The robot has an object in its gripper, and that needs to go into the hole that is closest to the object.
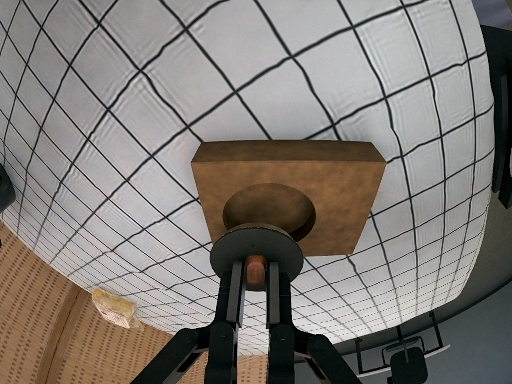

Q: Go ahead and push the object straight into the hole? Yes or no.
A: No. Tilt the object's rear end 10° away from the camera, pivoting on its leading end. Shift the object 7.3 mm right and 17.2 mm toward the camera. Then push it straight in.
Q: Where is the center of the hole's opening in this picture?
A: [269, 220]
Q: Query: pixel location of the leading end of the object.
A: [257, 252]
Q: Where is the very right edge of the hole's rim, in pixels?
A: [315, 221]
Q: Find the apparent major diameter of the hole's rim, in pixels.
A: 93 px
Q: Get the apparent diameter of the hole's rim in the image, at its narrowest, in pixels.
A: 65 px
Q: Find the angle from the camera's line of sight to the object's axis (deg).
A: 45°
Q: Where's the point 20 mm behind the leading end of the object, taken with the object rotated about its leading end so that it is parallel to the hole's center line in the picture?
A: [255, 278]
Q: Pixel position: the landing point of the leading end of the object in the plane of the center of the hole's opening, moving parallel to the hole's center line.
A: [257, 236]
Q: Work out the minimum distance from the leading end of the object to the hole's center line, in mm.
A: 18.7 mm
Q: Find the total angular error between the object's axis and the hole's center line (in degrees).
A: 10°
